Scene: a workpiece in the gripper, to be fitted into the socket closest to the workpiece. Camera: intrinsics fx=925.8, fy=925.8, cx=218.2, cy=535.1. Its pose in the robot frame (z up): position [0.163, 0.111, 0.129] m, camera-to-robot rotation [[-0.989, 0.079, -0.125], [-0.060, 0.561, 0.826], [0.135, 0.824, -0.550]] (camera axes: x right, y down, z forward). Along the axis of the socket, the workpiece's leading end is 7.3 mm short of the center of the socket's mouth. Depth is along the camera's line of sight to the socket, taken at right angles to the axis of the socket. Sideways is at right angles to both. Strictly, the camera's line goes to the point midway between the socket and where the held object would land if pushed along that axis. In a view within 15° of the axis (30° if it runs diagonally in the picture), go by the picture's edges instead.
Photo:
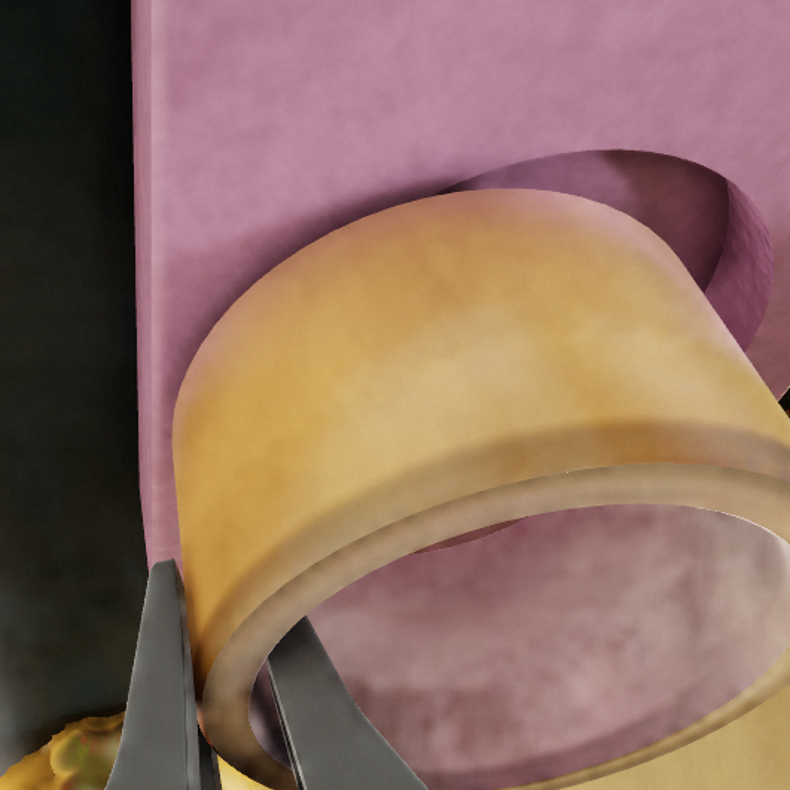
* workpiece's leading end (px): (429, 423)
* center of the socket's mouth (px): (501, 380)
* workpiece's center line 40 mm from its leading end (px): (500, 632)
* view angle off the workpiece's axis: 48°
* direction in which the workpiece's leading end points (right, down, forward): [-0.09, -0.78, 0.62]
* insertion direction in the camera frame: [-0.13, -0.82, 0.55]
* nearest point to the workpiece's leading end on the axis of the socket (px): (515, 413)
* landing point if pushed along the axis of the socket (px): (418, 390)
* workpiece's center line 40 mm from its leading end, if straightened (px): (505, 643)
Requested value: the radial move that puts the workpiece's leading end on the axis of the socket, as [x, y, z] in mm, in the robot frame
[-14.1, -1.2, 0.0]
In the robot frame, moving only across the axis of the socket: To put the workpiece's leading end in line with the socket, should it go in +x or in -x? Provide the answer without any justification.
-x
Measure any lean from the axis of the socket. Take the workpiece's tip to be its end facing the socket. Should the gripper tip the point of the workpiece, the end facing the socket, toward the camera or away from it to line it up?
Toward the camera
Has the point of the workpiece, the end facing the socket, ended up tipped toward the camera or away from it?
Away from it
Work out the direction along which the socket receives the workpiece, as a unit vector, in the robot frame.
[0.00, 0.00, -1.00]
